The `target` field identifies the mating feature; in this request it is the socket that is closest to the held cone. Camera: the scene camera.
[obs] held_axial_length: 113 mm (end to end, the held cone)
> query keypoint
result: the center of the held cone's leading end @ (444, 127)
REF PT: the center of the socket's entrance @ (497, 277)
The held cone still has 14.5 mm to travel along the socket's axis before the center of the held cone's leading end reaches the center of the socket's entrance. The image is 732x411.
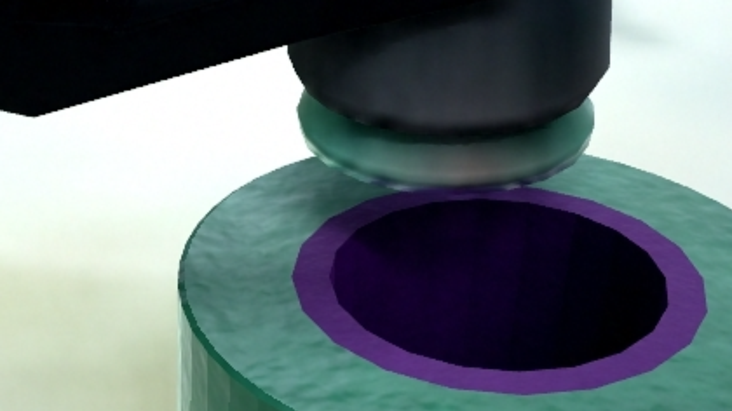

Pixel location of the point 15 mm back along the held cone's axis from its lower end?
(450, 45)

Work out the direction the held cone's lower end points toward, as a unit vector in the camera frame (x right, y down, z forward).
[0.01, 0.86, 0.51]

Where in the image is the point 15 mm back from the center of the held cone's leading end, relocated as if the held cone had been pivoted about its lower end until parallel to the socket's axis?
(452, 45)

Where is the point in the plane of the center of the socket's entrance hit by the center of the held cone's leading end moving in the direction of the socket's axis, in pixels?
(436, 203)

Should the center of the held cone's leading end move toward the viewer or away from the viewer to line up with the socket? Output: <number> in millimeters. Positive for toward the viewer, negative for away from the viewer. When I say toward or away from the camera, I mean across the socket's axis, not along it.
23

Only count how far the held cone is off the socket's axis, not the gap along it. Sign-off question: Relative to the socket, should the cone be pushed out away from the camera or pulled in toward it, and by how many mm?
In toward the camera, 23 mm

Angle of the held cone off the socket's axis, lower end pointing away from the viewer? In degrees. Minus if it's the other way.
0

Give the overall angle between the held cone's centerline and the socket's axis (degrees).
1°
